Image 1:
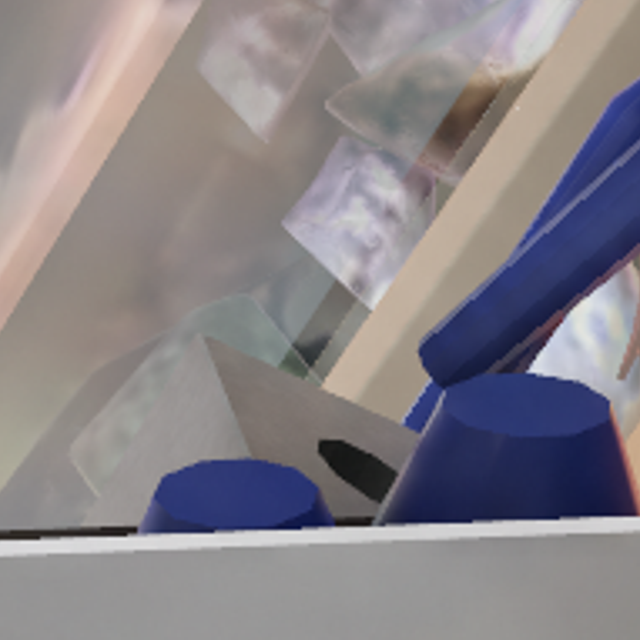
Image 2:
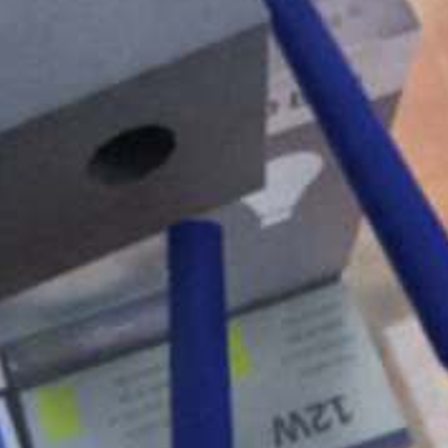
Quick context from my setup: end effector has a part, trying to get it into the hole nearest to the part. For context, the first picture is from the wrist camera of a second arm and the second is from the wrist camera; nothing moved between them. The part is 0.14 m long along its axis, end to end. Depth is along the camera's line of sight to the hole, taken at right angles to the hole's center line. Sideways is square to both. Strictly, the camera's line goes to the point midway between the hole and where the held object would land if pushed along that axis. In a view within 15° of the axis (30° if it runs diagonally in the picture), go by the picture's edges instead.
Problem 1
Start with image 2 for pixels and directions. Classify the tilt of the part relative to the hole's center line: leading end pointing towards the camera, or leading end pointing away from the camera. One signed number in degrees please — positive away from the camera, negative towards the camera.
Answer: -2.3
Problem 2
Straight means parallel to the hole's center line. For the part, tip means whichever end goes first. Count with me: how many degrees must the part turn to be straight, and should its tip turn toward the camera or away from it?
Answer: 2.3 degrees, away from the camera.
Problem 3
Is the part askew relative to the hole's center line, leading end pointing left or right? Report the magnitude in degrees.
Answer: right, 21.9°
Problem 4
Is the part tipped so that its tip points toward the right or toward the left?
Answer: Its tip points toward the right.
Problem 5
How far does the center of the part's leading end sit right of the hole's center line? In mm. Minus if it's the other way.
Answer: 3.8
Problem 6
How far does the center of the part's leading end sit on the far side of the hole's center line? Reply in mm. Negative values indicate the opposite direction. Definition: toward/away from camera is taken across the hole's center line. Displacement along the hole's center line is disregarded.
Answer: 2.5
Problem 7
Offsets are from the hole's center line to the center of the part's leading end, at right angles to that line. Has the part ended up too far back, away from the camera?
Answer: Yes
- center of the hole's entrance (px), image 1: (371, 475)
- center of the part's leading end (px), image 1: (445, 366)
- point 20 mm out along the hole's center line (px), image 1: (475, 321)
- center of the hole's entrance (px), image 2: (131, 156)
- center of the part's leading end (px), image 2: (195, 229)
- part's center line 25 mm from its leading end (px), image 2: (201, 406)
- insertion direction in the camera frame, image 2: [-0.39, -0.87, 0.29]
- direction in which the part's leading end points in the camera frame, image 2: [-0.03, -0.98, 0.21]
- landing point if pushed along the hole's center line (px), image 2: (159, 153)
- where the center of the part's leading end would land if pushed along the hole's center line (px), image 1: (378, 466)
